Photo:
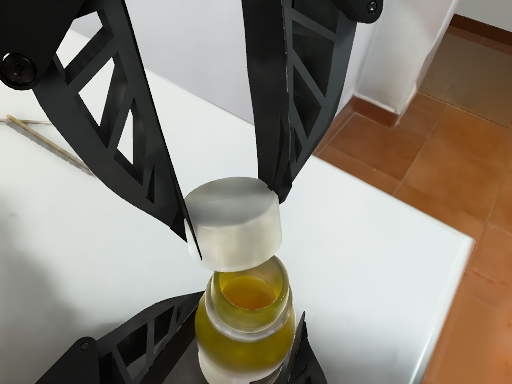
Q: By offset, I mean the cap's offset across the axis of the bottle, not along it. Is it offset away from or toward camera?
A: Away
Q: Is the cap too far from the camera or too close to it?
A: Too far from the camera, by 8 mm.
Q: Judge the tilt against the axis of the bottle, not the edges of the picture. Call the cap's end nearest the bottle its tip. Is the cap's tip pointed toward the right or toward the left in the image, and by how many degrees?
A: Toward the right, 11°
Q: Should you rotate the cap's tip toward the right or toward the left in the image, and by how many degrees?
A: Toward the left, 11°
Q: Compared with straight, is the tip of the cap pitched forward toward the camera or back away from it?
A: The tip is pitched forward toward the camera.
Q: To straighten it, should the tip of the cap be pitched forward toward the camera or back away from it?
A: The tip should be pitched back away from the camera.
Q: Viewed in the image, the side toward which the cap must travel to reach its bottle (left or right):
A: Right
